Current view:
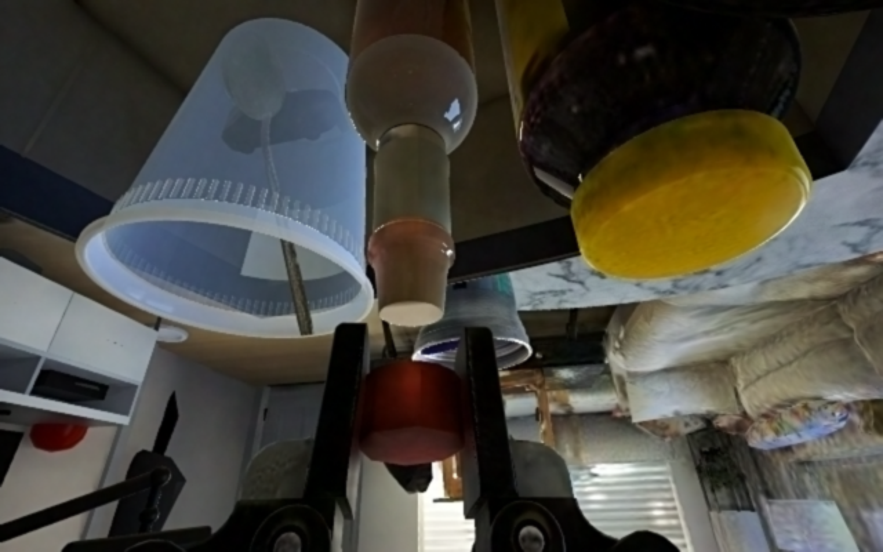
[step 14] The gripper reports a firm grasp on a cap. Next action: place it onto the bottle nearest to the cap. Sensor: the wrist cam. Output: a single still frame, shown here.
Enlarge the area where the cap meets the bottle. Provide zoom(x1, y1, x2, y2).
zoom(340, 210, 640, 510)
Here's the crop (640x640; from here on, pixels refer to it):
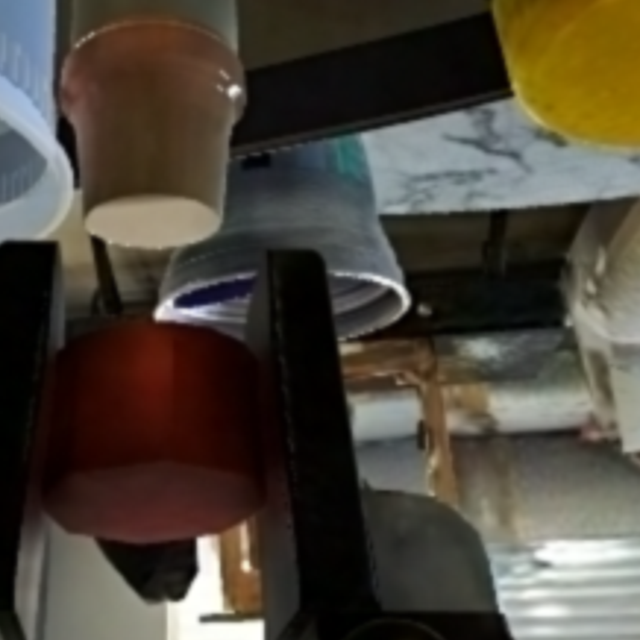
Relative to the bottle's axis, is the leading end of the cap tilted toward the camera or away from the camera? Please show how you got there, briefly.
If it were straight, the cap would be seen about 77° from end-on
It's seen about 63° from end-on
Its tail end leans 77 - 63 = 14° toward the camera, so its leading end points away from the camera
=> Away
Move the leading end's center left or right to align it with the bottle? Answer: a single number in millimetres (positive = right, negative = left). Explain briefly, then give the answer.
Leading end at (154, 375), bottle at (153, 223)
Gap along the axis ≈ 20.9 mm
Pushed straight on, it lands at (155, 208)
Its miss has a component of 2.4 px right
Scale that way ≈ 7.8 px/mm
Offset = 2.4 / 7.8 = 0.3 mm
=> -0.3
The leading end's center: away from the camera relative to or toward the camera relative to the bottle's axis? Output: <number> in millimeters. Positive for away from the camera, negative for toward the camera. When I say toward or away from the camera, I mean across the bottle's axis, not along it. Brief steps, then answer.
Leading end at (154, 375), bottle at (153, 223)
Gap along the axis ≈ 20.9 mm
Pushed straight on, it lands at (155, 208)
Its miss has a component of 14.7 px toward the camera
Scale that way ≈ 3.13 px/mm
Offset = 14.7 / 3.13 = 4.7 mm
=> -4.7
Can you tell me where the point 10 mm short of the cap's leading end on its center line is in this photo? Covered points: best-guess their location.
(153, 461)
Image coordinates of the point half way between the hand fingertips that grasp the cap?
(154, 287)
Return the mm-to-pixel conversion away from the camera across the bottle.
3.0
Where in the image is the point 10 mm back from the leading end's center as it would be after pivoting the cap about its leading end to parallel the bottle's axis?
(153, 467)
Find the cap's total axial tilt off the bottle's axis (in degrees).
13
